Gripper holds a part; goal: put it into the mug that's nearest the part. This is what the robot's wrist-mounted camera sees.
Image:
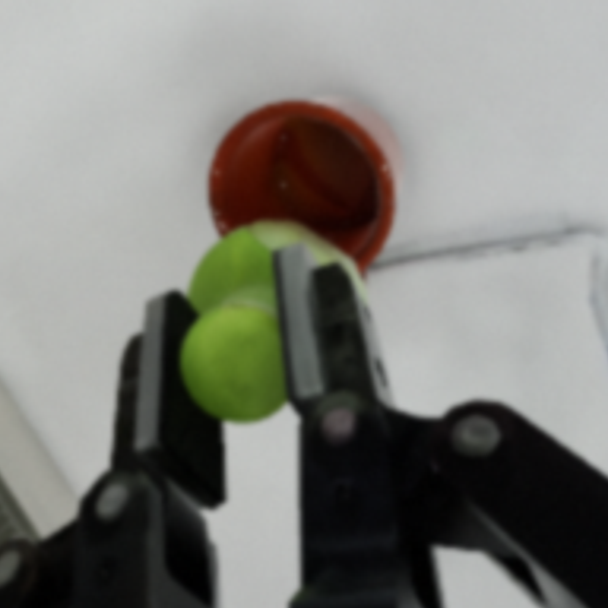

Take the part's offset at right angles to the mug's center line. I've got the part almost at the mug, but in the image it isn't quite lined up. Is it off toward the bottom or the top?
bottom
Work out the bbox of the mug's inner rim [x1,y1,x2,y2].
[215, 111, 384, 282]
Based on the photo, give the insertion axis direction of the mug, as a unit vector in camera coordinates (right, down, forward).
[0.36, -0.27, 0.89]
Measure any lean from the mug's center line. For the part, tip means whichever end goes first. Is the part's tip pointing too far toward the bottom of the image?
Yes
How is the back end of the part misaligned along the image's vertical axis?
Tilted up
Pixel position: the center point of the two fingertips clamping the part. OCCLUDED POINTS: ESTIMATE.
[244, 303]
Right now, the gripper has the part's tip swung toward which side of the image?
Left
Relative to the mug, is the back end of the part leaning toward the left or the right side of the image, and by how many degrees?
Toward the right side, 9 degrees
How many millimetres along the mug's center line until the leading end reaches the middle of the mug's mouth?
Unclear from this far: about 62 to 93 mm. A closer look would help.
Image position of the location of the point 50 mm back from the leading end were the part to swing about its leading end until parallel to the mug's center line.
[259, 325]
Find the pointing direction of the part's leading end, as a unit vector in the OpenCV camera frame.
[0.21, -0.07, 0.98]
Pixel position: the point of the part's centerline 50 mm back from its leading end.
[288, 291]
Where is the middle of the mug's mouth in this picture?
[295, 199]
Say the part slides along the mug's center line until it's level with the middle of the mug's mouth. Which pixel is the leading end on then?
[351, 210]
